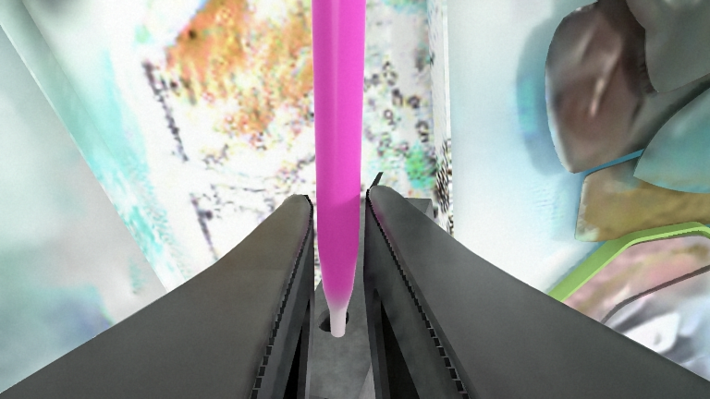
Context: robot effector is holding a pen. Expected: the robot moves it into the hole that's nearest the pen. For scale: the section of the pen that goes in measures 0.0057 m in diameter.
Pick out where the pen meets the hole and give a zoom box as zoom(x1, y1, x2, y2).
zoom(260, 159, 500, 399)
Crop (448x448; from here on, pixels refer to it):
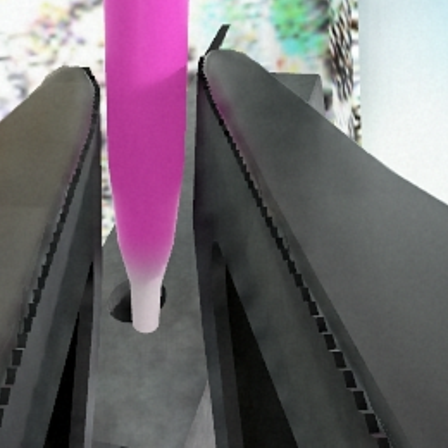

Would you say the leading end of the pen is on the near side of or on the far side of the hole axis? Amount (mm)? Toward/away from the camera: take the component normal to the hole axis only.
6.8 mm to the near side

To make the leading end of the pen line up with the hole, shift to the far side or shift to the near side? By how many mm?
6.8 mm to the far side

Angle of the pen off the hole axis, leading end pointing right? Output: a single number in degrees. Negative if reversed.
-11.4

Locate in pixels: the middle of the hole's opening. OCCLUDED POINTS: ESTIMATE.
x=136, y=299

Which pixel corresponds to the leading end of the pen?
x=145, y=322

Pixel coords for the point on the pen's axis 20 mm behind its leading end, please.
x=146, y=176

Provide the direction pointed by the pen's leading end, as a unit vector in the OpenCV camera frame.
[-0.02, 0.84, 0.54]

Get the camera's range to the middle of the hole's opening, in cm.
10.8 cm

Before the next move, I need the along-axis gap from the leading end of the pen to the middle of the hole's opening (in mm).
3.1

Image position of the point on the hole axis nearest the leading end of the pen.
x=131, y=280

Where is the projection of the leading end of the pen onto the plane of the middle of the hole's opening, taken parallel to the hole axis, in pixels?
x=151, y=342

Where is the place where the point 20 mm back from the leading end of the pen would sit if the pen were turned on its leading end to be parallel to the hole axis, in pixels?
x=103, y=180
